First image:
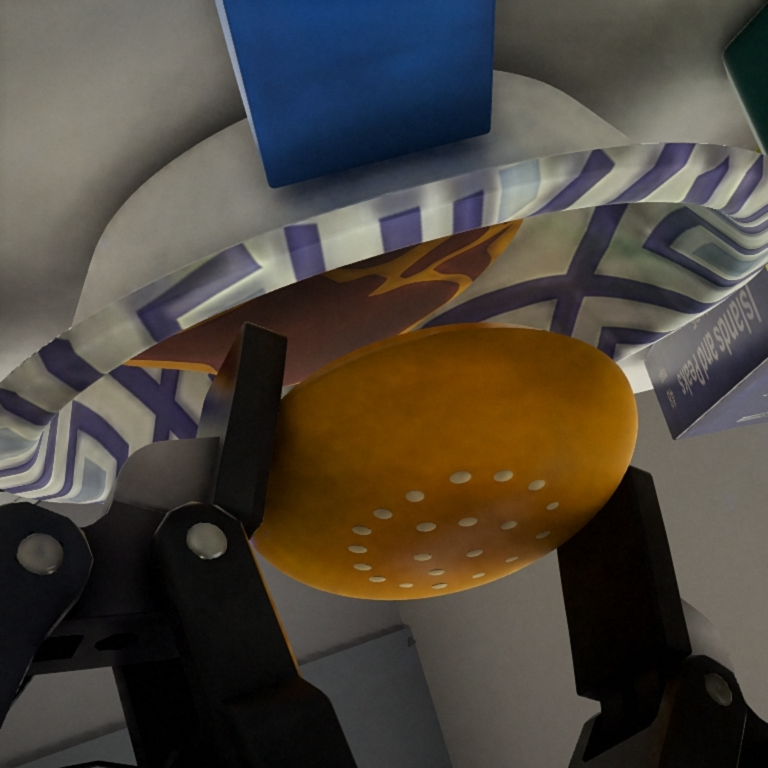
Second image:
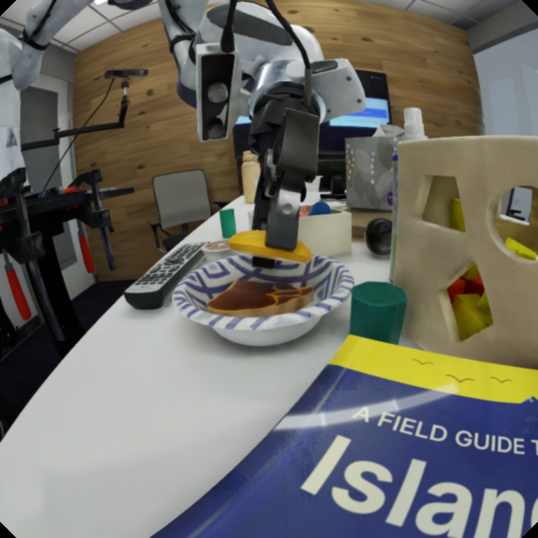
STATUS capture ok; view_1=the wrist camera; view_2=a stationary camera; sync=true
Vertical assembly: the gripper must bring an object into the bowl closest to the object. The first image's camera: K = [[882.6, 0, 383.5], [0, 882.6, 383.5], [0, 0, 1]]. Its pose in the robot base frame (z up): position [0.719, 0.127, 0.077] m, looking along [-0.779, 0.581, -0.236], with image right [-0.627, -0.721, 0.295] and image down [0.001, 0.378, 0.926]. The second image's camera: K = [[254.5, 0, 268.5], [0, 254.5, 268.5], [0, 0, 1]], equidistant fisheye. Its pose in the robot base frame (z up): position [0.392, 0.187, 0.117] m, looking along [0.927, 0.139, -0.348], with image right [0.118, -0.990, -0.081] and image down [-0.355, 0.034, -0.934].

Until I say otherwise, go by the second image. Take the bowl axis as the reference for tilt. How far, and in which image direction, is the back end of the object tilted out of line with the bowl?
16° to the right

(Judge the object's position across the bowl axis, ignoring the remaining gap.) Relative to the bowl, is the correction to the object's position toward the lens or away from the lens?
Toward the lens

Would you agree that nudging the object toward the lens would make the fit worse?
No

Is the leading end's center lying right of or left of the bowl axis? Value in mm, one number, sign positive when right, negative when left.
+6.8

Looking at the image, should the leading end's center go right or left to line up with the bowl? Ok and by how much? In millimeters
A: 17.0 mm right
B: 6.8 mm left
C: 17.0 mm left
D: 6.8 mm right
B

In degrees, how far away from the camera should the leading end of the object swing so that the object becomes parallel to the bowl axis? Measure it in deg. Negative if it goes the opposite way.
+20

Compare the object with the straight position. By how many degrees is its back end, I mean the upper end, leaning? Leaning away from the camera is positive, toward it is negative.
+20°
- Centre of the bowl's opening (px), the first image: (399, 385)
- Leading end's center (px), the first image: (429, 443)
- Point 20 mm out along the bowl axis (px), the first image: (431, 485)
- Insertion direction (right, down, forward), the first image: [-0.29, -0.93, 0.24]
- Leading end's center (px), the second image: (268, 257)
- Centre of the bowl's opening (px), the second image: (261, 275)
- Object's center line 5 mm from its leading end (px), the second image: (269, 252)
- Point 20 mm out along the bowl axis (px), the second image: (259, 252)
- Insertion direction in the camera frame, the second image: [0.08, 0.93, 0.35]
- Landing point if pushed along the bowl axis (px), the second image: (269, 273)
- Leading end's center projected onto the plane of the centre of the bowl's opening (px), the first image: (406, 373)

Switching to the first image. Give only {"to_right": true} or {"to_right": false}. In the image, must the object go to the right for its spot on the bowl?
{"to_right": false}

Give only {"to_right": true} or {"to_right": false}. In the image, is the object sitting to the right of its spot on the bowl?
{"to_right": true}
